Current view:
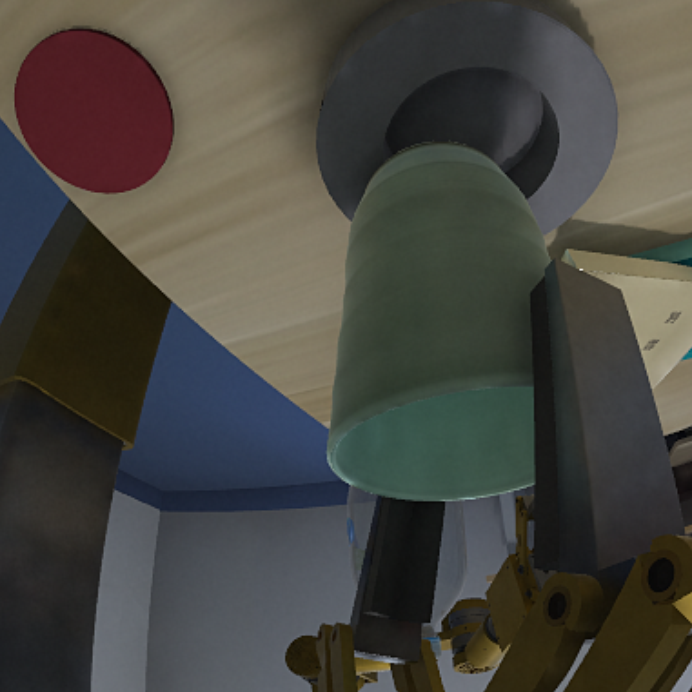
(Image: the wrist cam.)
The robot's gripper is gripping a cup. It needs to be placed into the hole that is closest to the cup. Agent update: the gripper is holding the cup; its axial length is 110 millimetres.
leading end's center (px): (436, 202)
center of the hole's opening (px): (473, 152)
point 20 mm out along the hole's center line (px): (481, 182)
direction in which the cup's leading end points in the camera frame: [-0.06, -0.69, 0.72]
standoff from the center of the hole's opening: 5.1 mm
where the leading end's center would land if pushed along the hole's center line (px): (435, 195)

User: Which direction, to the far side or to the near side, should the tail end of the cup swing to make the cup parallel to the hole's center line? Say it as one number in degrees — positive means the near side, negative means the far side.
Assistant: -1

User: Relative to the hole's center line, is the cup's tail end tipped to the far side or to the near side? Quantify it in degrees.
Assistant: 1° to the near side

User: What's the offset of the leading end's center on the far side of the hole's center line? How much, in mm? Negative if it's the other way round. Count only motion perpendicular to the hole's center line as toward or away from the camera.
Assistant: 17.8

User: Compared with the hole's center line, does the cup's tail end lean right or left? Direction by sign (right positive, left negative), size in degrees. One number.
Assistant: 0
